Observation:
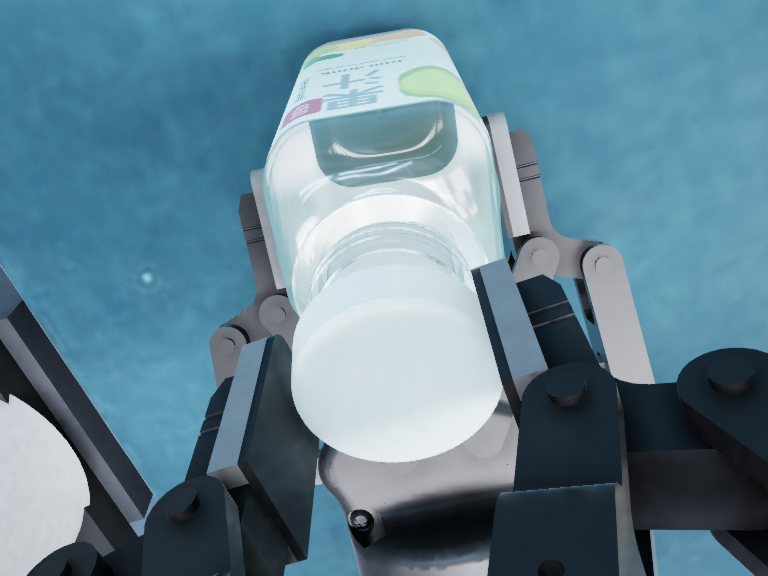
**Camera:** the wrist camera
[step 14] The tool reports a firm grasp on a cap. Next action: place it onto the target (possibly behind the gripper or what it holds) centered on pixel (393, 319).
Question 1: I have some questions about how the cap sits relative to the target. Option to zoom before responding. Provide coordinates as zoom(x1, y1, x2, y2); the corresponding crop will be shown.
zoom(220, 120, 580, 480)
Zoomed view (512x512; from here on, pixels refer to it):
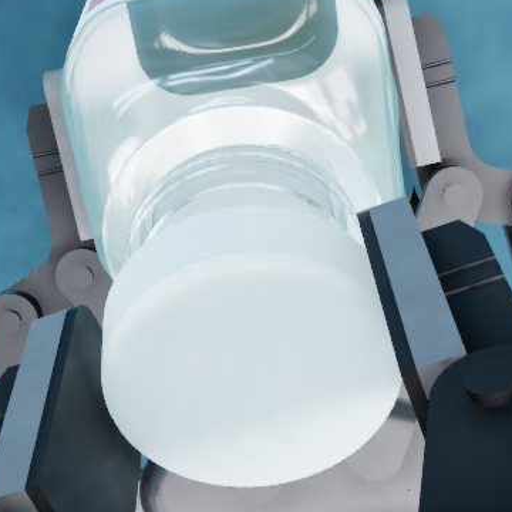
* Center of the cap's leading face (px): (248, 326)
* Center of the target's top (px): (246, 283)
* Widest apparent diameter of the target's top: 223 px
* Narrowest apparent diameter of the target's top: 190 px
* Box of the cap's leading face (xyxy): [103, 204, 390, 432]
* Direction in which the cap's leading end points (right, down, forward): [-0.05, -0.55, 0.83]
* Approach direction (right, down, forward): [-0.01, -0.47, 0.88]
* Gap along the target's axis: 11.4 mm
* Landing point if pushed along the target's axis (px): (246, 284)

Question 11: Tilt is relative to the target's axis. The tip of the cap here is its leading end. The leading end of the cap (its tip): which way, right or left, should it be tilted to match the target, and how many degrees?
Right, 2°

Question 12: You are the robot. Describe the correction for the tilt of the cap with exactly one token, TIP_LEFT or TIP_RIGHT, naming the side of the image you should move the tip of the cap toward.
TIP_RIGHT

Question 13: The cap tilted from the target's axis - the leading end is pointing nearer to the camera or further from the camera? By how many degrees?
6° nearer

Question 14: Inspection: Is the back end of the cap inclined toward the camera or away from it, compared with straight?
The back end is inclined 6° away from the camera.

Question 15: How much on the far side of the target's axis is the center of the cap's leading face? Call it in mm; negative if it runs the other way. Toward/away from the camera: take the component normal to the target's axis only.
0.2
